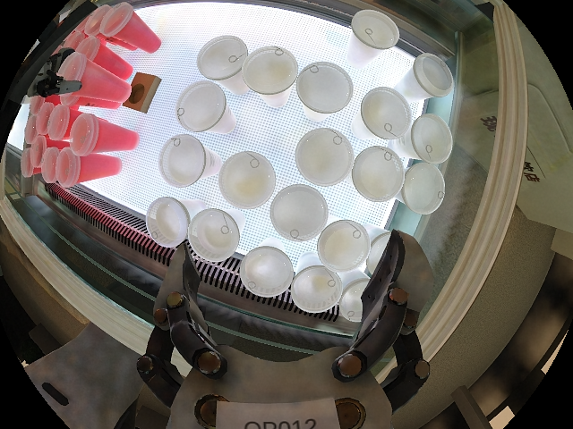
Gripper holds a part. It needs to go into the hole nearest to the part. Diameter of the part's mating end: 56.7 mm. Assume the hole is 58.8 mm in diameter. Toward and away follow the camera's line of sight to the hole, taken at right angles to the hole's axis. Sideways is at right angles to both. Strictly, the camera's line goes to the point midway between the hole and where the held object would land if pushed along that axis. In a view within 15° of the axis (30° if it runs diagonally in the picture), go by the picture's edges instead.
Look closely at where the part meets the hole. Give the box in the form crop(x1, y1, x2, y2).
crop(70, 20, 170, 120)
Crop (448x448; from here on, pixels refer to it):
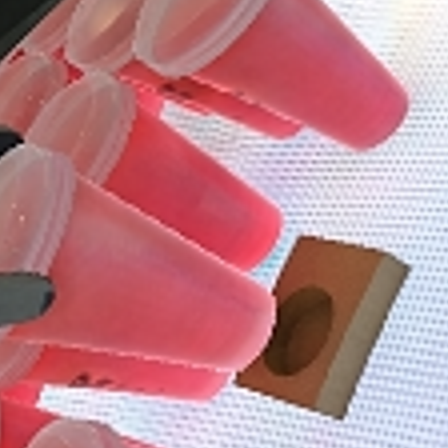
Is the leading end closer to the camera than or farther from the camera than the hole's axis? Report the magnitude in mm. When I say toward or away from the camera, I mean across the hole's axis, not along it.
Unclear from this view: probably between 1.0 mm farther and 18.0 mm farther. I'd look again from closer, or from another side.
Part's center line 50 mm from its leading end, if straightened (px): [188, 307]
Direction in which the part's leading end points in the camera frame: [0.04, -0.20, 0.98]
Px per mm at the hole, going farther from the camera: 1.0
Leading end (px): [245, 329]
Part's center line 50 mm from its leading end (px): [187, 307]
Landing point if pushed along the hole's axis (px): [283, 344]
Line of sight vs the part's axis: 51 degrees
